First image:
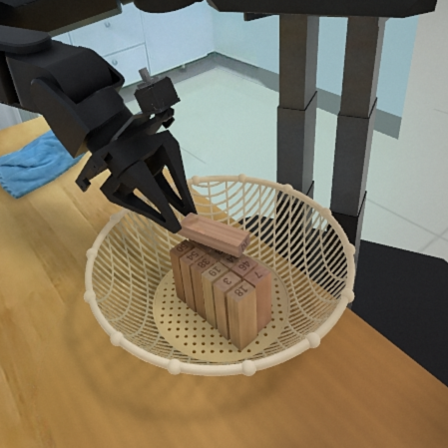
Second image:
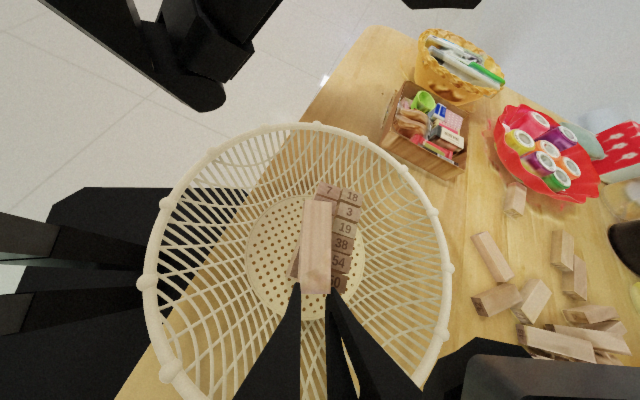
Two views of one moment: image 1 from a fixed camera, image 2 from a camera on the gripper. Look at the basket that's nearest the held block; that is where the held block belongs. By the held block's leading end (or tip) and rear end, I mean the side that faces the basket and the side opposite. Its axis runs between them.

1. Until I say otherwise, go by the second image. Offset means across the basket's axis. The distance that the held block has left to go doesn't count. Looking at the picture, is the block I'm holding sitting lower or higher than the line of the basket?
lower
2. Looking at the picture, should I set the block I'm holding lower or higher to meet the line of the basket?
higher
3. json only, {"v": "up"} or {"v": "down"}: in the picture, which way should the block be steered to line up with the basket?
{"v": "up"}
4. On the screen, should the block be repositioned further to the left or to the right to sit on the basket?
It should be repositioned further to the right.
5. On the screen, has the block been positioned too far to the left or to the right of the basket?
It has been positioned too far to the left.
